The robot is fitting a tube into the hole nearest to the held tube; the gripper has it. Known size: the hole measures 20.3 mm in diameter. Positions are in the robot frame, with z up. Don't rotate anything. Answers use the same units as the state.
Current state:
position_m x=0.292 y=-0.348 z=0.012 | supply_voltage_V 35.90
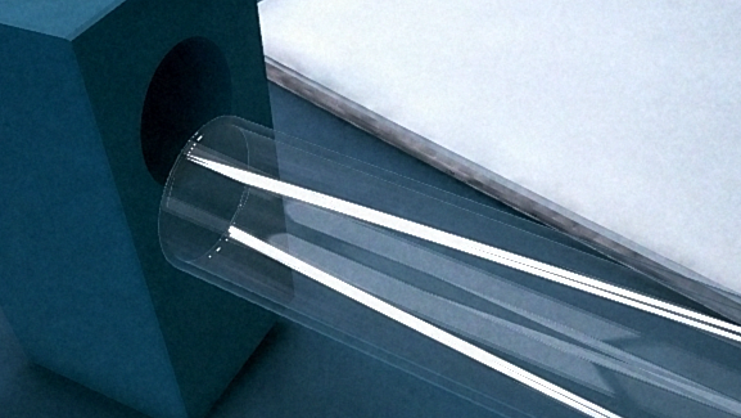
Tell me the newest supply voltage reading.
35.90 V
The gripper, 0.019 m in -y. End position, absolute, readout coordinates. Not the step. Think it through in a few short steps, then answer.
Now at x=0.292 y=-0.348 z=0.012
Move by x=0.000 y=-0.019 z=0.000
x: 0.292 + 0.000 = 0.292
y: -0.348 - 0.019 = -0.367
z: 0.012 + 0.000 = 0.012
Answer: x=0.292 y=-0.367 z=0.012
